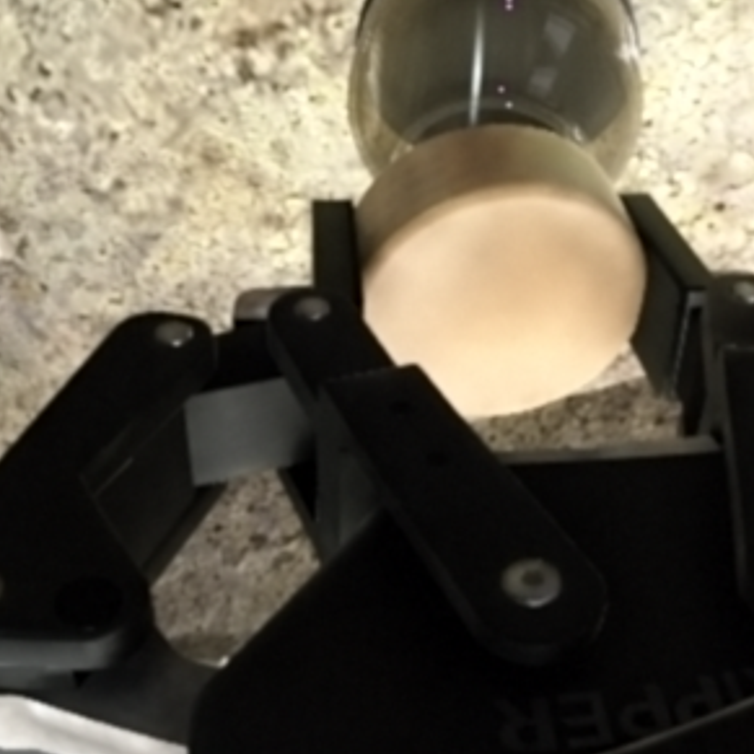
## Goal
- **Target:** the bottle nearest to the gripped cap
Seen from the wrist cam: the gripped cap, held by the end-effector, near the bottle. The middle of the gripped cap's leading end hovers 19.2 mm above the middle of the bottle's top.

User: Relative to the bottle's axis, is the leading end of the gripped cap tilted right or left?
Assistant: Left

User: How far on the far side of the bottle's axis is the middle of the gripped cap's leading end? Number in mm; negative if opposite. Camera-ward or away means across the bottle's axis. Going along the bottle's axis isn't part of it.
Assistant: -2.6

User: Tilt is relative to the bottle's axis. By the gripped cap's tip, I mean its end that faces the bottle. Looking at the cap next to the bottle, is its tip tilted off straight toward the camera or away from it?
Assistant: Its tip is tilted off away from the camera.

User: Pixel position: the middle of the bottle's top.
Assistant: (490, 187)

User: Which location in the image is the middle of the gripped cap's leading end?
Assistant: (483, 239)

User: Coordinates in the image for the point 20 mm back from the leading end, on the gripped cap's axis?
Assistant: (502, 312)

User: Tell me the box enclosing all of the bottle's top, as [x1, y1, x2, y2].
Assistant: [388, 99, 594, 264]

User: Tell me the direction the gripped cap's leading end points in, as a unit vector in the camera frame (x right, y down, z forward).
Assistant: [-0.01, -0.51, 0.86]

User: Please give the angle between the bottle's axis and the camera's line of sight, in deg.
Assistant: 37°

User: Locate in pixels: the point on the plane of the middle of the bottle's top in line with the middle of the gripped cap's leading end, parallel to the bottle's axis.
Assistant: (487, 176)

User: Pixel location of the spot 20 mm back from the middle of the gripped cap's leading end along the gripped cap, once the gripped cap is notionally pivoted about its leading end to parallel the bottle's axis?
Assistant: (477, 318)
